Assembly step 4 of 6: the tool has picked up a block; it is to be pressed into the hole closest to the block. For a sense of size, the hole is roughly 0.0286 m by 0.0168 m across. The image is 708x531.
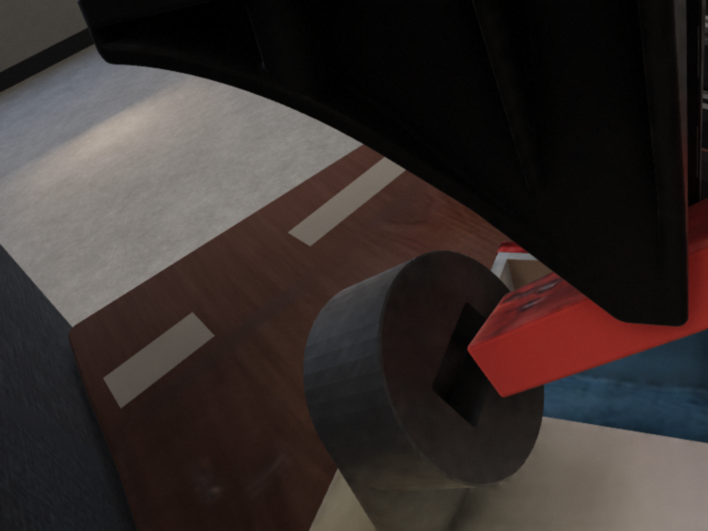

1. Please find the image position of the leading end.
[501, 344]
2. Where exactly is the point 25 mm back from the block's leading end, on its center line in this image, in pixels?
[587, 309]
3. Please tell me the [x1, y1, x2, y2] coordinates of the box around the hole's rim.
[430, 299, 505, 429]
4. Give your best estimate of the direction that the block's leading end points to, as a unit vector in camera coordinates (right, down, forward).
[-0.62, 0.40, 0.67]
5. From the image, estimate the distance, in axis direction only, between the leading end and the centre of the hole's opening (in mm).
6.2
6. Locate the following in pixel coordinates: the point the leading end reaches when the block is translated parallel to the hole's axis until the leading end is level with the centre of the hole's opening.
[483, 349]
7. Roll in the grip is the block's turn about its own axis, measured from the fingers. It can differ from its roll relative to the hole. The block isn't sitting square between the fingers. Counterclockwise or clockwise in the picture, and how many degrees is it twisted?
Clockwise, 5°
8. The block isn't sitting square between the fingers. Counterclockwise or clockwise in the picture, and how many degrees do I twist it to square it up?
Counterclockwise, 5°
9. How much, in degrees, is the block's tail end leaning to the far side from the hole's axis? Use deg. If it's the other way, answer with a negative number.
3
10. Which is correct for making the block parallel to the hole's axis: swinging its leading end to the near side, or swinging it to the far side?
far side
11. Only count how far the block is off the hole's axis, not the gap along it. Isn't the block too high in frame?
Yes
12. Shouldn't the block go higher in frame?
No
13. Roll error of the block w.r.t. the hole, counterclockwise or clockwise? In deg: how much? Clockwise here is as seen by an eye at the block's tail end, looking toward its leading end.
17 degrees clockwise
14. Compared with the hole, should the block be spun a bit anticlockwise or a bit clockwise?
anticlockwise
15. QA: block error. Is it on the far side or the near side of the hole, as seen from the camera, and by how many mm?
Far side, 6.2 mm
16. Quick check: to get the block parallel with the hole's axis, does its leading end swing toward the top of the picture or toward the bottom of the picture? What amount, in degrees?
6 degrees up
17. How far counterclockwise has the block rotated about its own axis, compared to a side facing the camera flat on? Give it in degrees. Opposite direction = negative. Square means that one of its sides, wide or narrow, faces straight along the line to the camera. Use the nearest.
21
